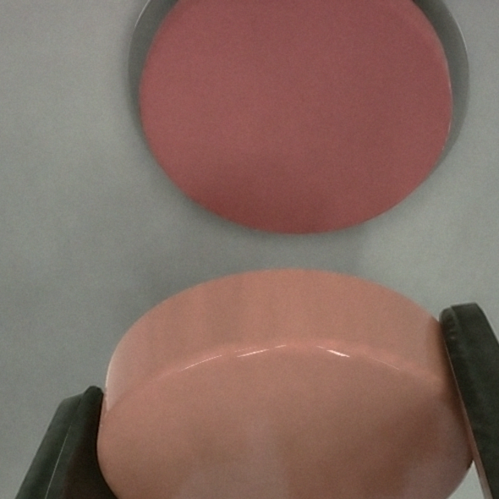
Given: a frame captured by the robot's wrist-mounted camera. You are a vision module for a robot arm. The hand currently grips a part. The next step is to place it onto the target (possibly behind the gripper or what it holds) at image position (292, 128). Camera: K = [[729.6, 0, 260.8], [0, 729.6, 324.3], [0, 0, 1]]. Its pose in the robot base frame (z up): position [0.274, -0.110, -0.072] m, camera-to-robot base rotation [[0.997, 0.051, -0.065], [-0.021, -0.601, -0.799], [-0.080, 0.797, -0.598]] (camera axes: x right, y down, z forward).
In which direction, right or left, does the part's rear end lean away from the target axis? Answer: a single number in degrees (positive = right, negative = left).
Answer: +5
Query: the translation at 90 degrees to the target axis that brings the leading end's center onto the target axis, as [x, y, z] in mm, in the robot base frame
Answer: [-0.7, 27.4, 0.0]
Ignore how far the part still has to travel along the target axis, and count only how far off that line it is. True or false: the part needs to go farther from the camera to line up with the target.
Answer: False
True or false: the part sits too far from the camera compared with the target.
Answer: True
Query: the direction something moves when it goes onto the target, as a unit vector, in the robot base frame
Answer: [0.00, 0.00, -1.00]
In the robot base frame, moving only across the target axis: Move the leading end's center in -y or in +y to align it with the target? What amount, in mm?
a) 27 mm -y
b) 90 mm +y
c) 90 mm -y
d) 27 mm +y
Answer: d
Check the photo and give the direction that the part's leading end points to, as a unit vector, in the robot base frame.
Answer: [-0.09, -0.11, -0.99]
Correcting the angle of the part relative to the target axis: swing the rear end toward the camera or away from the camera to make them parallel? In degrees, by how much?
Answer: Away, 7°
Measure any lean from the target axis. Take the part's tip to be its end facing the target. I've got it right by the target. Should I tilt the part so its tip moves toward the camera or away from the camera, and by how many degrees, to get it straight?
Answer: Tip toward the camera, 7°
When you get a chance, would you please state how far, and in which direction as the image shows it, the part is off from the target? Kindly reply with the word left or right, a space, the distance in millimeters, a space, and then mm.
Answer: right 2 mm
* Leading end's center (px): (283, 397)
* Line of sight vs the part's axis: 52°
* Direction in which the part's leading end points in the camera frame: [-0.01, -0.73, 0.69]
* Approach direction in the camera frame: [0.08, -0.80, 0.60]
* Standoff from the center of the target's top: 32 mm
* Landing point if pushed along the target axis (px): (294, 248)
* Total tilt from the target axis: 8°
